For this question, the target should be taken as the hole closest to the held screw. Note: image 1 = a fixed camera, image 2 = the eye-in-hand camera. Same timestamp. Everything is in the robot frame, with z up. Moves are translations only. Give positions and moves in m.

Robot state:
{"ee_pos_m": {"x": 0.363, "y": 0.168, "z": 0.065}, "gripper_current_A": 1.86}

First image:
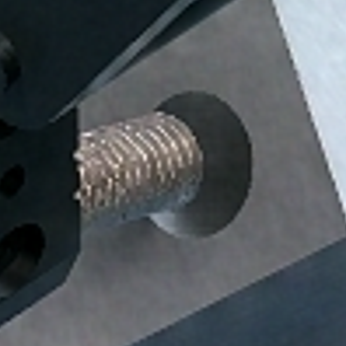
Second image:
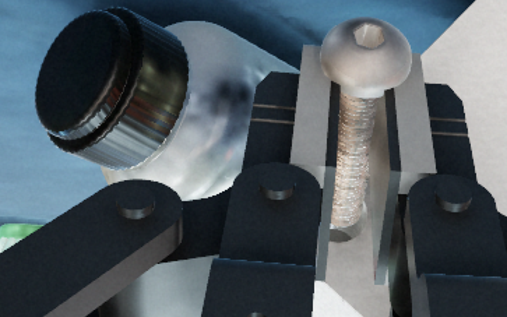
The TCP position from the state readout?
{"x": 0.363, "y": 0.168, "z": 0.065}
